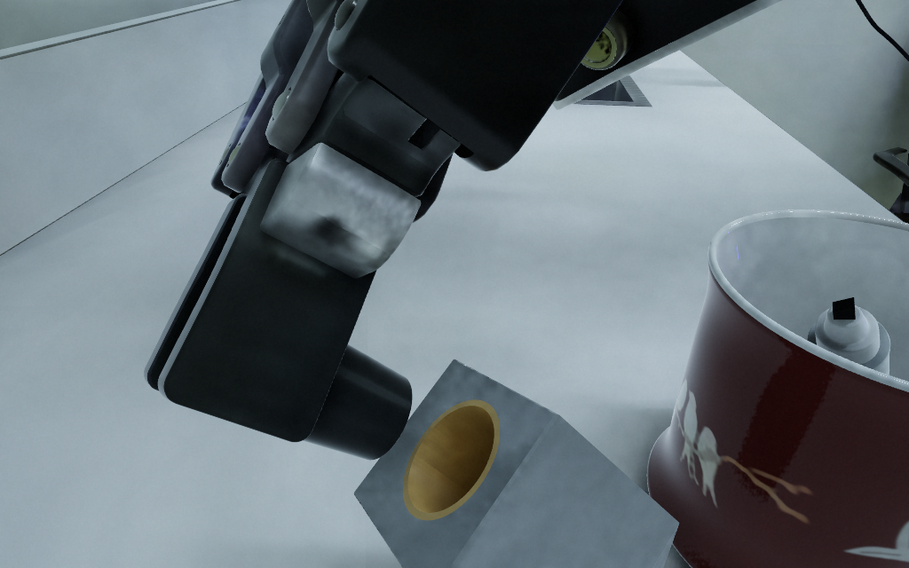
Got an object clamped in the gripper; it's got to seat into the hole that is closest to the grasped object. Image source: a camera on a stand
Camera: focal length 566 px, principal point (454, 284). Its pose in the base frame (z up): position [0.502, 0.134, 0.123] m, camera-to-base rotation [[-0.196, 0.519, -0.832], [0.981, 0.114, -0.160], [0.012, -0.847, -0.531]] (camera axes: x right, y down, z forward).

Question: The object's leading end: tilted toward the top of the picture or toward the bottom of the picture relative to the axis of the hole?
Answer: up
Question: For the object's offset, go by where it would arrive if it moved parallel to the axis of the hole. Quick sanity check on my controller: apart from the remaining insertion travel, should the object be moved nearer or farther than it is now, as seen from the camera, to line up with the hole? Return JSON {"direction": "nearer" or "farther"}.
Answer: {"direction": "nearer"}
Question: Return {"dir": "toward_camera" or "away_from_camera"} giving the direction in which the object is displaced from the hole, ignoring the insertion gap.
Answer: {"dir": "away_from_camera"}
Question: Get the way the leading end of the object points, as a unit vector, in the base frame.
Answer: [-0.33, 0.69, -0.64]
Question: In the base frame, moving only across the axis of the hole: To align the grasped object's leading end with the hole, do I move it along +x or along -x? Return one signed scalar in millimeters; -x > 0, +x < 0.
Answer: -2.2
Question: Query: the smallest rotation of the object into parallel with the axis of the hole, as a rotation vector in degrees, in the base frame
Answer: [-6, -8, -5]
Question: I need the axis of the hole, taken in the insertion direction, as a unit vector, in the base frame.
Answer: [-0.17, 0.64, -0.75]
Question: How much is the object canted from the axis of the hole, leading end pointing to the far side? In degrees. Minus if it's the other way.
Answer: +2
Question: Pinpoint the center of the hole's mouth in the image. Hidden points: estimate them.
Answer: (449, 456)
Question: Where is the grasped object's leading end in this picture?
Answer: (385, 417)
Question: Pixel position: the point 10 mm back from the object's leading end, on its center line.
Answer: (341, 398)
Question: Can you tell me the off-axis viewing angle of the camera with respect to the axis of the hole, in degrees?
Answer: 54
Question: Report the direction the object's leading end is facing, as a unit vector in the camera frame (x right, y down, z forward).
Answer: [0.74, 0.45, 0.50]
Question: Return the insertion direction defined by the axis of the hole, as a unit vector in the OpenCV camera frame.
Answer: [0.66, 0.62, 0.43]
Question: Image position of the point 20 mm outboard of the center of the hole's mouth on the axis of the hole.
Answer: (375, 402)
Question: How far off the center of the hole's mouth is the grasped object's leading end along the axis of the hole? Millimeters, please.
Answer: 14.1 mm
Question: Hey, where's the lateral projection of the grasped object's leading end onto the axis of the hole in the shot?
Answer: (398, 419)
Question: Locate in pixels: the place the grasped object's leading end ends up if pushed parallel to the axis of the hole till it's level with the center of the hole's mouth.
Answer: (435, 453)
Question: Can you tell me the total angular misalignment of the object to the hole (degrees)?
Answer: 11
